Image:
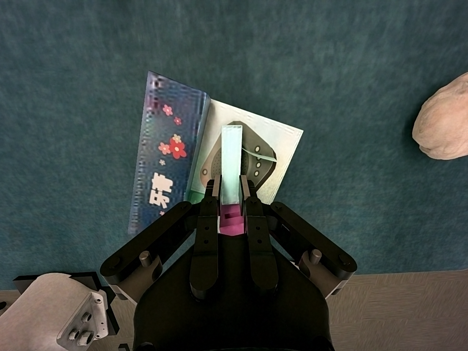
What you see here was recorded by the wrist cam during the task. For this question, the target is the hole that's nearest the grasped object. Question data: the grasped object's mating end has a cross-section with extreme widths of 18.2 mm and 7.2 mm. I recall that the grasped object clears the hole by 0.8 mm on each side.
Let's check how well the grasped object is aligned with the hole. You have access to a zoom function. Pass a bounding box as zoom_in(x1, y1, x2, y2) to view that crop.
zoom_in(170, 130, 280, 240)
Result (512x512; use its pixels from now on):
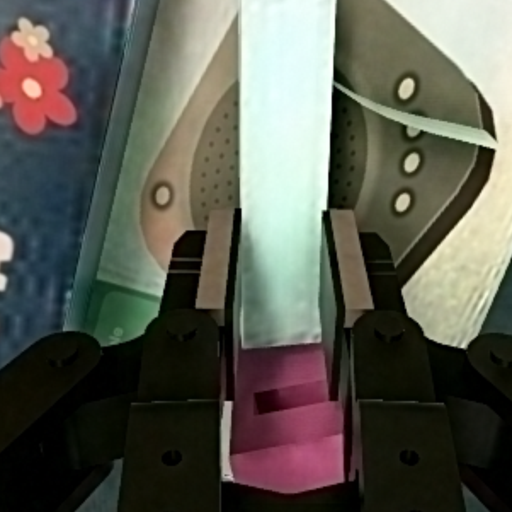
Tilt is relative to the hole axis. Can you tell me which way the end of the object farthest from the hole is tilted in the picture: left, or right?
Right
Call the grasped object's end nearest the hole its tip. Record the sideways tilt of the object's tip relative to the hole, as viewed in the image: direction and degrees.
Left, 11°
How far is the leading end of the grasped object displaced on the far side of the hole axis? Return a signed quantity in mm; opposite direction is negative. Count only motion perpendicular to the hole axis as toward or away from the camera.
15.2
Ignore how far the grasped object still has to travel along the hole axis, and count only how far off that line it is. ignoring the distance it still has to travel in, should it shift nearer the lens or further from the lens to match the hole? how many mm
nearer the lens, 15.2 mm
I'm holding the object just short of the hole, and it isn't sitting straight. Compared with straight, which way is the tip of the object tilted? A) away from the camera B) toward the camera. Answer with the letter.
A
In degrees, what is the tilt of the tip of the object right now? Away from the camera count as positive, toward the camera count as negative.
+2°
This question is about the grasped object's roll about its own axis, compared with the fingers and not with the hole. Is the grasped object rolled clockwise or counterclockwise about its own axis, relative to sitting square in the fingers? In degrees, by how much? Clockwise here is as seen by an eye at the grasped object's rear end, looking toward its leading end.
6° counterclockwise
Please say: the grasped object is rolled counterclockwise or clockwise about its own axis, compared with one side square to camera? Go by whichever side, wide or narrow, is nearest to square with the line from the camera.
counterclockwise
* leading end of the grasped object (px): (280, 340)
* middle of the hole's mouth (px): (299, 395)
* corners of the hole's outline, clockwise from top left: (253, 393), (342, 375), (346, 397), (253, 415)
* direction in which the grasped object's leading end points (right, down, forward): [-0.02, 0.94, 0.33]
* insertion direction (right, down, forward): [0.18, 0.93, 0.31]
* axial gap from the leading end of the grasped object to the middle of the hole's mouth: 5.9 mm
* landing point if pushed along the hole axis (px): (284, 362)
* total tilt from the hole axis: 12°
